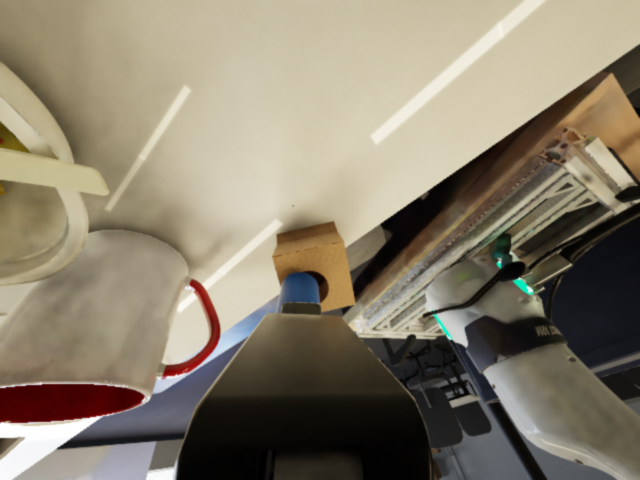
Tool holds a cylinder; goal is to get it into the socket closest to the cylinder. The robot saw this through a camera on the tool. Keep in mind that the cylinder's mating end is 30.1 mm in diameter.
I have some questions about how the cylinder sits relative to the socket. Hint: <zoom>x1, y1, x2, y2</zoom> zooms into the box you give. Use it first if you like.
<zoom>240, 230, 340, 330</zoom>
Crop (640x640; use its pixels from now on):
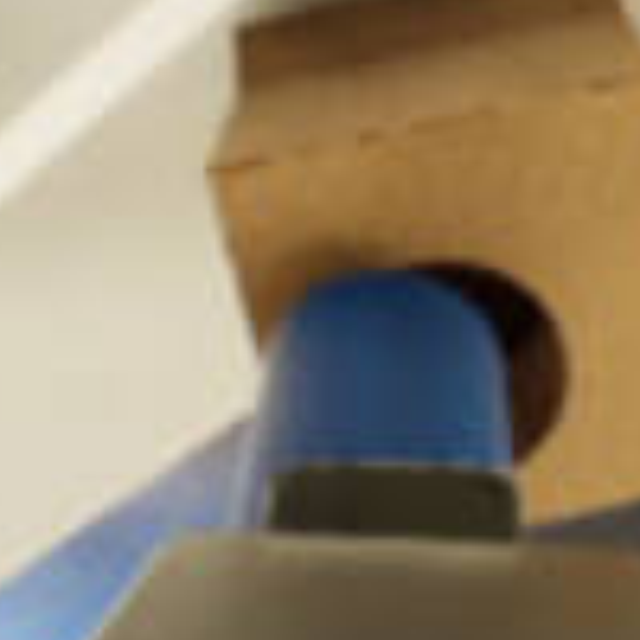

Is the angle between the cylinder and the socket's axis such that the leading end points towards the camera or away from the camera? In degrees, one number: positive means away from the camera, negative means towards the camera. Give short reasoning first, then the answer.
If it were straight, the cylinder would be seen about 27° from end-on
It's seen about 31° from end-on
Its rear end leans 31 - 27 = 4° away from the camera, so its leading end points towards the camera
Final answer: -4
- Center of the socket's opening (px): [445, 377]
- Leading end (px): [383, 376]
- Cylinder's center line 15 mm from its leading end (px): [379, 445]
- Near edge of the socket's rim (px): [445, 260]
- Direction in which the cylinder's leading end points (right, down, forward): [-0.05, -0.32, 0.95]
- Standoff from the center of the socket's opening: 1.1 mm
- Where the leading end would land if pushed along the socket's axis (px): [383, 372]
